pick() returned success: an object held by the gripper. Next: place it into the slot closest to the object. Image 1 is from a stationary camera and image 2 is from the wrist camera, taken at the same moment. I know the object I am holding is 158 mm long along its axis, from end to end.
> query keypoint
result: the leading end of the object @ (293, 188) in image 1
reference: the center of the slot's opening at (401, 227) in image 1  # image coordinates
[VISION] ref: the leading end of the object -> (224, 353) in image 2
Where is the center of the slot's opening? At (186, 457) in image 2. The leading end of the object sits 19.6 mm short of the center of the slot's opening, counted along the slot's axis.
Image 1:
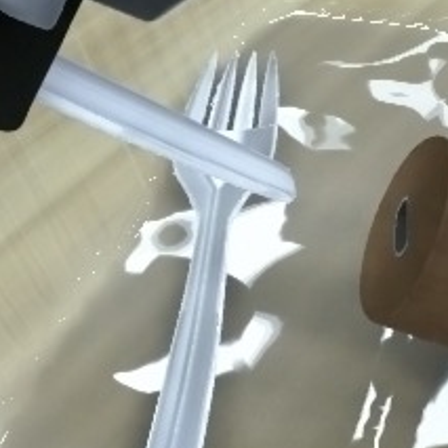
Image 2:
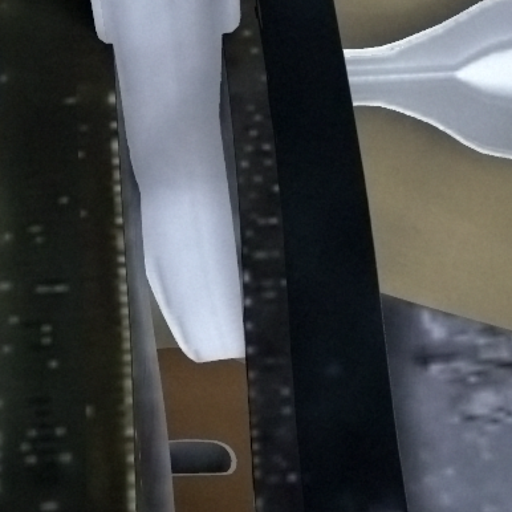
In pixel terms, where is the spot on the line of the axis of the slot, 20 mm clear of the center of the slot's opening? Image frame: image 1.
(294, 189)

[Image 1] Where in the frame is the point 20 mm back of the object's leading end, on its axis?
(198, 148)

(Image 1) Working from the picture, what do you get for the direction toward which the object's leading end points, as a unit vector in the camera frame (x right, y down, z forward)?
[0.84, 0.34, 0.43]

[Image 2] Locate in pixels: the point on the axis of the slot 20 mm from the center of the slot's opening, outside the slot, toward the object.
(205, 368)

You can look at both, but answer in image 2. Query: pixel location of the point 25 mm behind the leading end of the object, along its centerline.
(204, 277)

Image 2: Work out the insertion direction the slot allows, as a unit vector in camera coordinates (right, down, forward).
[-0.11, 0.68, 0.73]

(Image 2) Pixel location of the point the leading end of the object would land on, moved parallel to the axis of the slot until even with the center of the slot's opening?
(203, 441)

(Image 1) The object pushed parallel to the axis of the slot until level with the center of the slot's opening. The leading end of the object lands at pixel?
(395, 225)

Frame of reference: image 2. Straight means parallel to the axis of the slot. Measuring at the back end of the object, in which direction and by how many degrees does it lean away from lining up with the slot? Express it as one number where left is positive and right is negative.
+8°

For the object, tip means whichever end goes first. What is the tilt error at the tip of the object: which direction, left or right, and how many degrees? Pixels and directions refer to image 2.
Right, 8°

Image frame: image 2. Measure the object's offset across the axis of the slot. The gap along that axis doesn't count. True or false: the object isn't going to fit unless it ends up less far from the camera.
True

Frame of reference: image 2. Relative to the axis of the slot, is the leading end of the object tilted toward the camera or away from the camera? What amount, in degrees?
Away, 20°

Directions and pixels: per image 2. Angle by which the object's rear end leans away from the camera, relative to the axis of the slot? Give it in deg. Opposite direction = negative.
-20

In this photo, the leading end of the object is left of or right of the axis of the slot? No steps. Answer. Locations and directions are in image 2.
Right

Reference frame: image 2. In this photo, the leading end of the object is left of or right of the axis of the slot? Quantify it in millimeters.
Right, 2 mm

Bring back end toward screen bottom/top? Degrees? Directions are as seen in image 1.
Toward screen bottom, 3°

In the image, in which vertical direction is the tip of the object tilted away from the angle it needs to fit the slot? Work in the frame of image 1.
Down
